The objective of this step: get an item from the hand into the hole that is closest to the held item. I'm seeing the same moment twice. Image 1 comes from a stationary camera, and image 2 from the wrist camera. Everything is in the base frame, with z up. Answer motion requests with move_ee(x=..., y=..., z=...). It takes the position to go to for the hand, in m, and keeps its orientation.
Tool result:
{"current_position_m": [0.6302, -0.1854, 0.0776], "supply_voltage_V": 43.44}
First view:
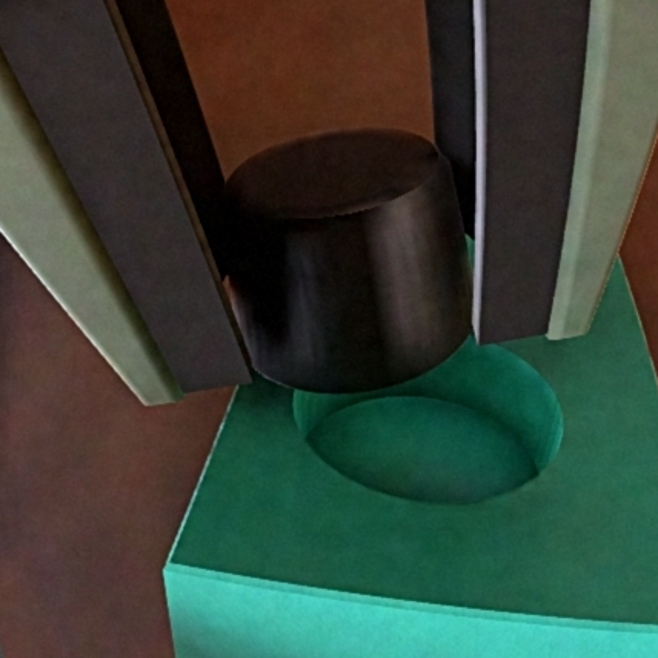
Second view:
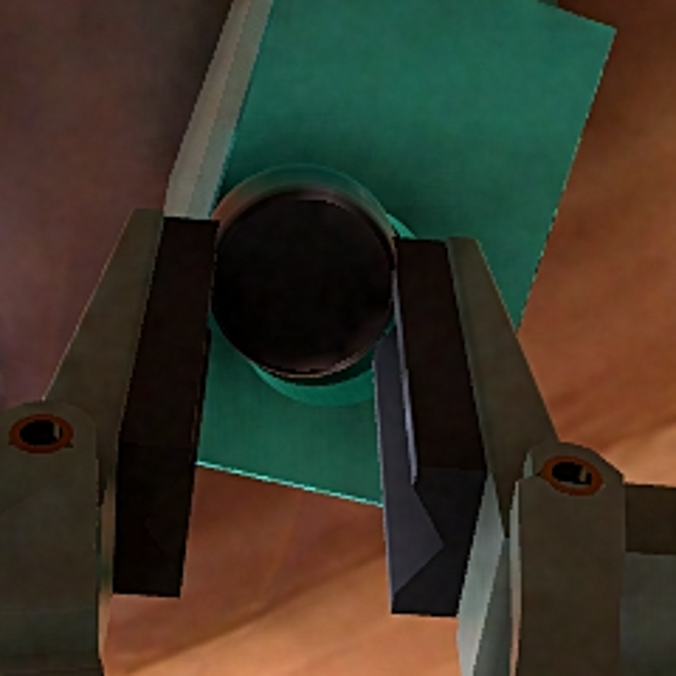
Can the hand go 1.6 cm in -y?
move_ee(x=0.6302, y=-0.2014, z=0.0776)
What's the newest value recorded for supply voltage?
43.44 V
